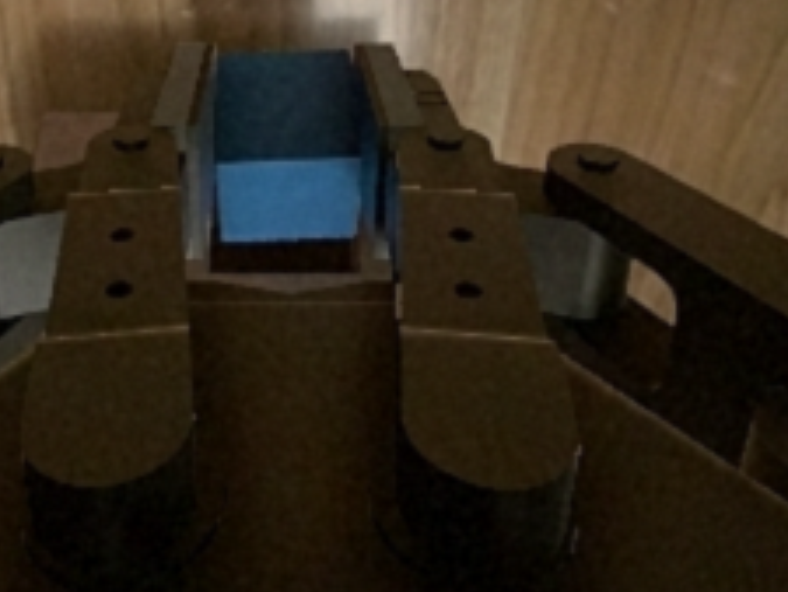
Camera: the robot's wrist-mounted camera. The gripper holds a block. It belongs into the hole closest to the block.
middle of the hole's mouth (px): [281, 205]
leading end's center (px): [285, 184]
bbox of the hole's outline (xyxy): [203, 144, 361, 273]
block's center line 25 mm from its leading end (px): [286, 103]
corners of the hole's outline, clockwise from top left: [209, 144], [350, 144], [361, 273], [203, 273]
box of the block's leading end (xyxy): [220, 130, 356, 243]
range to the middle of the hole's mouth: 17.6 cm
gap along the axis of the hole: 3.0 mm
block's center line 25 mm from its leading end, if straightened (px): [287, 105]
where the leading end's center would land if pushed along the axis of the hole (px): [284, 192]

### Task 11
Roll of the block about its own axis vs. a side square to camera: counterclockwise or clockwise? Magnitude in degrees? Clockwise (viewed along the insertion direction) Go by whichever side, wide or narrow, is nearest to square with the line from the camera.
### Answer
counterclockwise, 3.9°

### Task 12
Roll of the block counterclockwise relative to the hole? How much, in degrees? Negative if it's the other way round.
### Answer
2.2

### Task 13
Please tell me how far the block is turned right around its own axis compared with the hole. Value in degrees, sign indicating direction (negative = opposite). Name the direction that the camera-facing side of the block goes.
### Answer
2.2

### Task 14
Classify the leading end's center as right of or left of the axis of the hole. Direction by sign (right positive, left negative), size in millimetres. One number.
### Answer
0.6

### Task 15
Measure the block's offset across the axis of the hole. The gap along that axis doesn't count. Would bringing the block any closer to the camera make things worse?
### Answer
No

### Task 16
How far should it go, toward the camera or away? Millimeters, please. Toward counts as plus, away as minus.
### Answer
+3.1 mm
